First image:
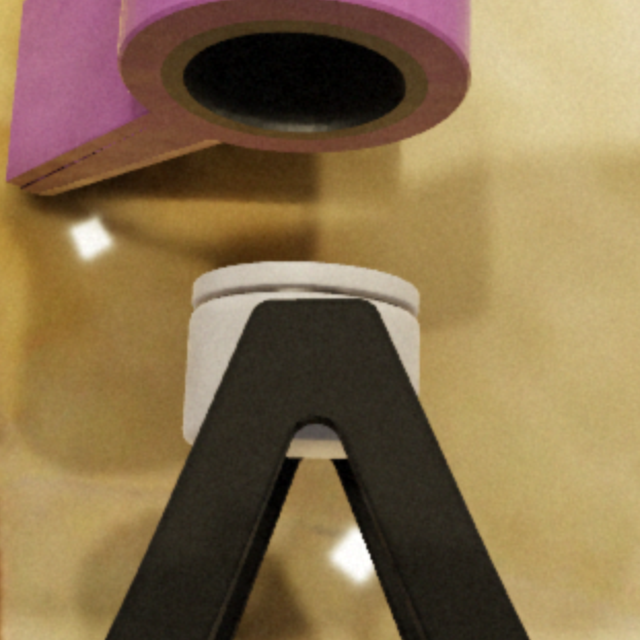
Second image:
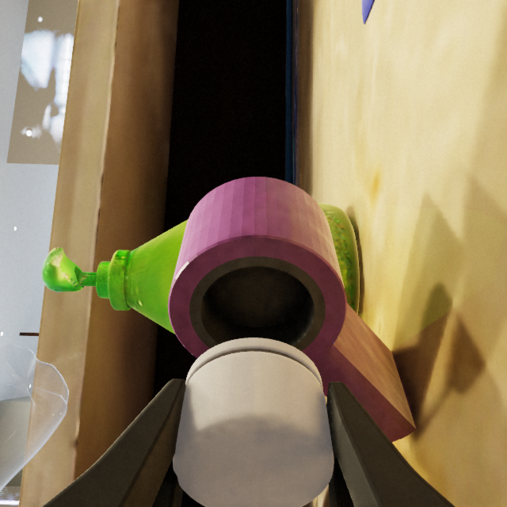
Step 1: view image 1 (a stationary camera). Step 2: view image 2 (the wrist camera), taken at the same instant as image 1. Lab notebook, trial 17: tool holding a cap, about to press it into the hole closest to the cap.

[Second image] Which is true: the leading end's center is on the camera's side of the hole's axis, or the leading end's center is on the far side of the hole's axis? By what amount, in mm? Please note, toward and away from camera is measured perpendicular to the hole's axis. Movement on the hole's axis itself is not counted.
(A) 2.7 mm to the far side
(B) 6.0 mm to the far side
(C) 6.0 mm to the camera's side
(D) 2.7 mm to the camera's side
D
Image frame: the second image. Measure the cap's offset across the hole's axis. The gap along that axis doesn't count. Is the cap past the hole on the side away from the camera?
No
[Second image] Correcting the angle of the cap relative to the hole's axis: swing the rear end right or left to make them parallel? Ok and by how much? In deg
0°
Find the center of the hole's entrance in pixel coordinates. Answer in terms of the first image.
(295, 87)
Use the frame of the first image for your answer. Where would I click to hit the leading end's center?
(306, 291)
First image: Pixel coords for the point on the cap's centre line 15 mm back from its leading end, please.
(302, 400)
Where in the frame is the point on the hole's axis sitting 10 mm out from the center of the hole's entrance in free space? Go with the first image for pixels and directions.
(292, 153)
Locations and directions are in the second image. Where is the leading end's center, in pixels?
(253, 388)
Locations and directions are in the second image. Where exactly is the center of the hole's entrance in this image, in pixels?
(257, 313)
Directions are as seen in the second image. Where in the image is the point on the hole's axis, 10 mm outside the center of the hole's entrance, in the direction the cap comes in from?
(257, 337)
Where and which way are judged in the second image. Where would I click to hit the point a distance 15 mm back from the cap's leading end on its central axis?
(253, 445)
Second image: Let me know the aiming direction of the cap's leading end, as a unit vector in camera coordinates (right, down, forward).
[0.01, -0.53, 0.85]
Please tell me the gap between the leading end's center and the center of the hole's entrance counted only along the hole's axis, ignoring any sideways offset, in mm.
30.1
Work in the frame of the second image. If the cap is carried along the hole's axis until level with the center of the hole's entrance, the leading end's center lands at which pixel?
(254, 306)
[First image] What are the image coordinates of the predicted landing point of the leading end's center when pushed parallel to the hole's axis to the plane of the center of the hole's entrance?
(313, 85)
